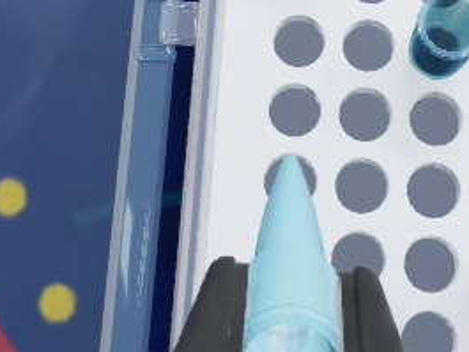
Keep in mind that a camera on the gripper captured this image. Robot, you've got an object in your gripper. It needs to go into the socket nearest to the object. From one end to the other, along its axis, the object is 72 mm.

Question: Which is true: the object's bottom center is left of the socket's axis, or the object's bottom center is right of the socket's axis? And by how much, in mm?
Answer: 0 mm

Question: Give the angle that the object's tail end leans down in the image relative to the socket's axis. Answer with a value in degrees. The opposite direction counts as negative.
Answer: 19

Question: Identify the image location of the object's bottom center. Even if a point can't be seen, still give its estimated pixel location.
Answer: (289, 158)

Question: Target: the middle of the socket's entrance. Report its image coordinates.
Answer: (289, 181)

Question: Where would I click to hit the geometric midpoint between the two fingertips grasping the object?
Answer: (286, 282)

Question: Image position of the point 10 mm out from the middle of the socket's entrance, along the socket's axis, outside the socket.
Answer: (289, 175)

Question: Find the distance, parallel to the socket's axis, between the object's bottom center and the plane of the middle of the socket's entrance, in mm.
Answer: Unclear when looking along the axis: roughly 23 to 45 mm. A side view would settle it.

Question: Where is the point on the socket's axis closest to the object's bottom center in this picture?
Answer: (288, 158)

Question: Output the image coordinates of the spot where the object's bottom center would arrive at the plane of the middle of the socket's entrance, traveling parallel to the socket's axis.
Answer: (291, 181)

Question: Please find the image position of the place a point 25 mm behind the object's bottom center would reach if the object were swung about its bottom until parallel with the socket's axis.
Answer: (288, 134)
